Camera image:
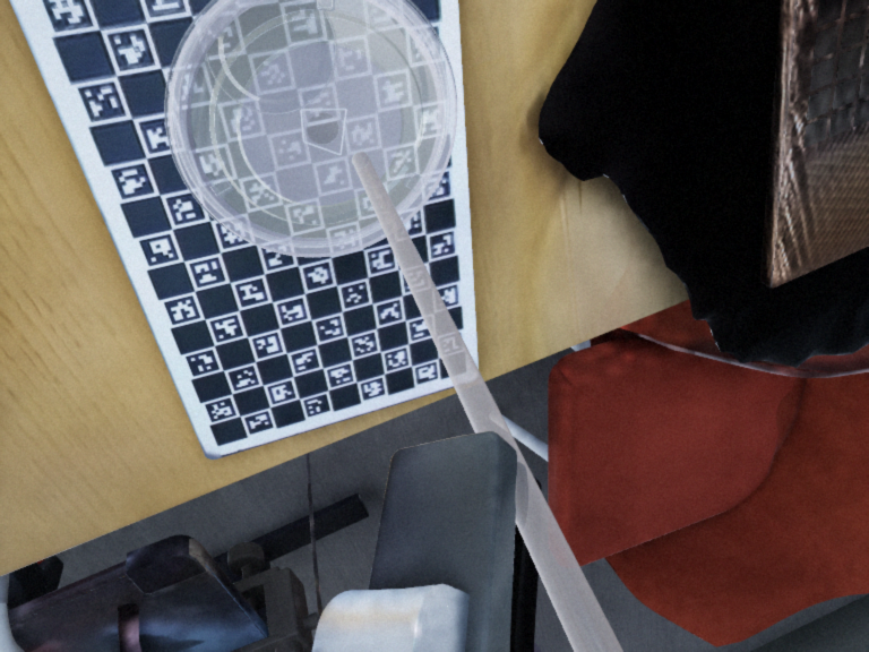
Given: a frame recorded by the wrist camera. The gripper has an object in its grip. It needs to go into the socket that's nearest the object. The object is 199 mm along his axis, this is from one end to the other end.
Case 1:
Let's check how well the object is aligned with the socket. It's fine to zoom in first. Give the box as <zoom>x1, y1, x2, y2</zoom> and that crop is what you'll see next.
<zoom>290, 80, 430, 220</zoom>
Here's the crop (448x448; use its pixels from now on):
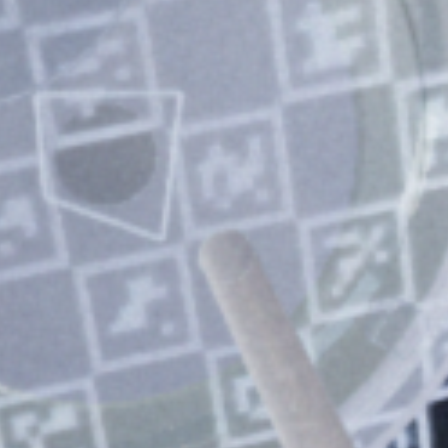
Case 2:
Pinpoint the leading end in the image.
[227, 255]
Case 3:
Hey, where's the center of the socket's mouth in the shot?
[121, 158]
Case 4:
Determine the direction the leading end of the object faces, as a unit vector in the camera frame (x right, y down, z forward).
[-0.26, -0.56, 0.78]
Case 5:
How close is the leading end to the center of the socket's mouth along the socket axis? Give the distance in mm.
14.6 mm
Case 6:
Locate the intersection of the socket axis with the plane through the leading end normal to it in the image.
[148, 203]
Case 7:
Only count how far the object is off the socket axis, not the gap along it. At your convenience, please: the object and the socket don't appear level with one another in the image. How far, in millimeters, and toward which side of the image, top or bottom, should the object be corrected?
Toward the top, 6.5 mm
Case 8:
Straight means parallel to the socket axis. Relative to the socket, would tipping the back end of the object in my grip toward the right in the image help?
Yes
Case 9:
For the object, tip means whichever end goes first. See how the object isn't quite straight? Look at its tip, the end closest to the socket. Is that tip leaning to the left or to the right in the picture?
Right
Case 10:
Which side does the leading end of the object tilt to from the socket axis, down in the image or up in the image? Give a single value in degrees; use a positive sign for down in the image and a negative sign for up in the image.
-1
